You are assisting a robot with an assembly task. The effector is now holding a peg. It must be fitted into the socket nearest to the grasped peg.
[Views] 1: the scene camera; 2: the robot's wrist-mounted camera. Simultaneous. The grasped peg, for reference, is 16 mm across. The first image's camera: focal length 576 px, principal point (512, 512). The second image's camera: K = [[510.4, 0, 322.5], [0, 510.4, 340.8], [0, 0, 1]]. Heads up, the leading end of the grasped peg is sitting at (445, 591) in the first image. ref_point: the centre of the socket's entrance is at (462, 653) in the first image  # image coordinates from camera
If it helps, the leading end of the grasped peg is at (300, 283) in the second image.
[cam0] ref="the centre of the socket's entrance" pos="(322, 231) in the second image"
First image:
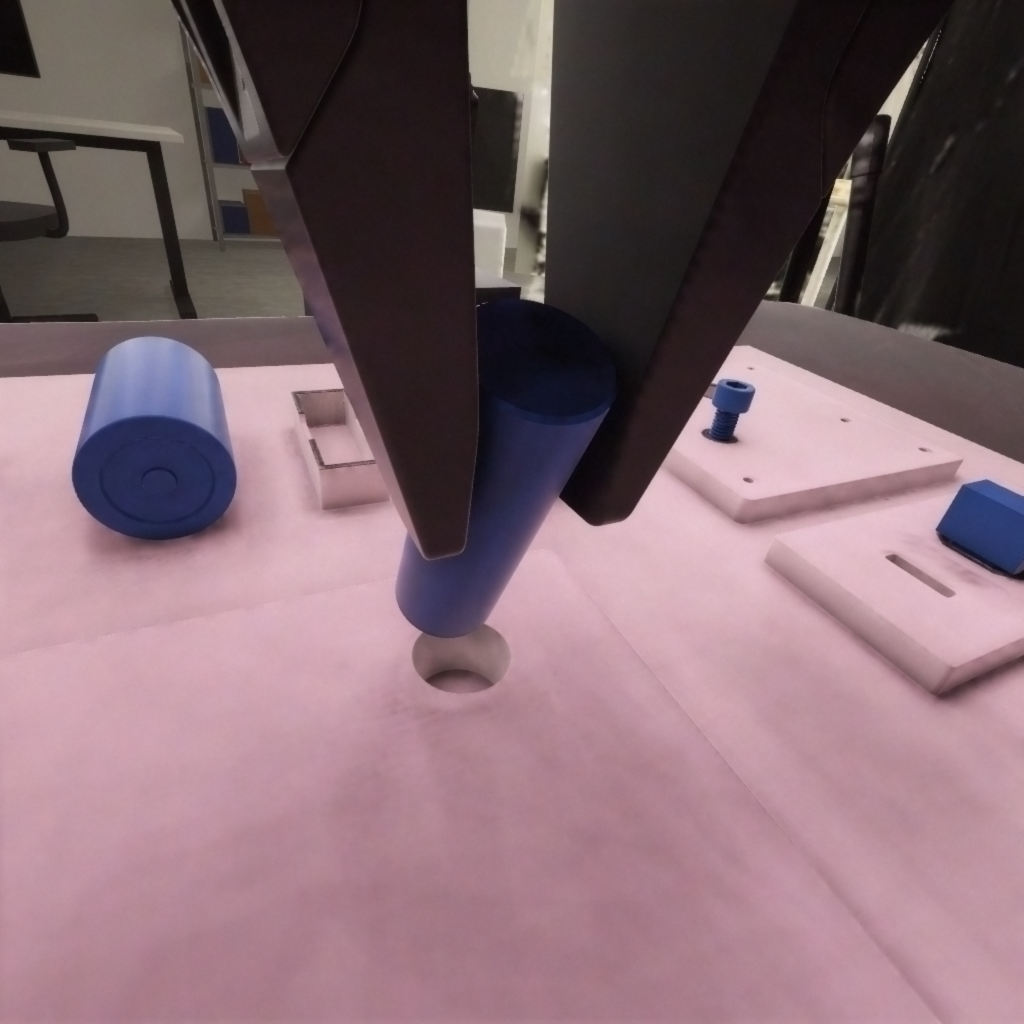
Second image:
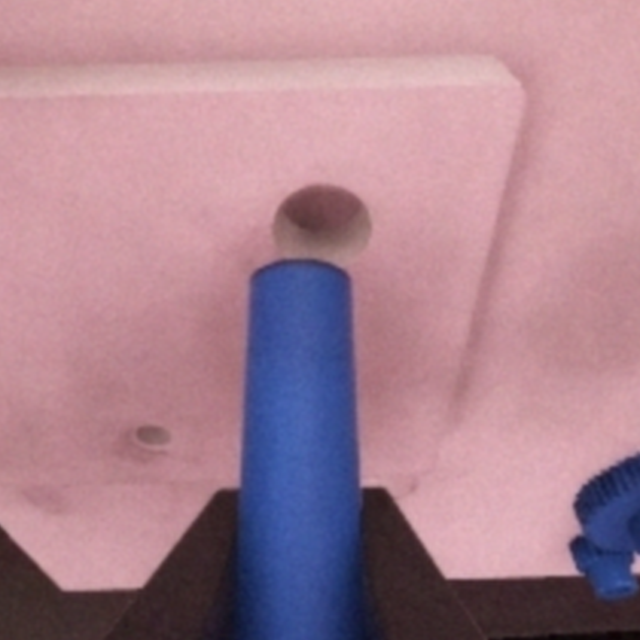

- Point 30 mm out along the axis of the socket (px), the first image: (473, 510)
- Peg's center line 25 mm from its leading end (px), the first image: (479, 506)
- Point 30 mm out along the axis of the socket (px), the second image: (326, 352)
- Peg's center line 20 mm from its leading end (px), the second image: (300, 410)
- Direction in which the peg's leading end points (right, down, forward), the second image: [-0.02, -0.93, 0.36]
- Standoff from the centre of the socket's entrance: 15.1 mm
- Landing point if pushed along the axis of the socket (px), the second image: (301, 230)
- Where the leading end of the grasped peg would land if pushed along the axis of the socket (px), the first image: (442, 657)

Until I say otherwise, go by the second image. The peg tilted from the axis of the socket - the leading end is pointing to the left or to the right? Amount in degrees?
0°

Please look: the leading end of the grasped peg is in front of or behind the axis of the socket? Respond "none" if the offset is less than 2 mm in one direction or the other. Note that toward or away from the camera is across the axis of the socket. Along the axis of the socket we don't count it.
none

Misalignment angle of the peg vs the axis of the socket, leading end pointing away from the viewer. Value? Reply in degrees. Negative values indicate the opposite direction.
-25
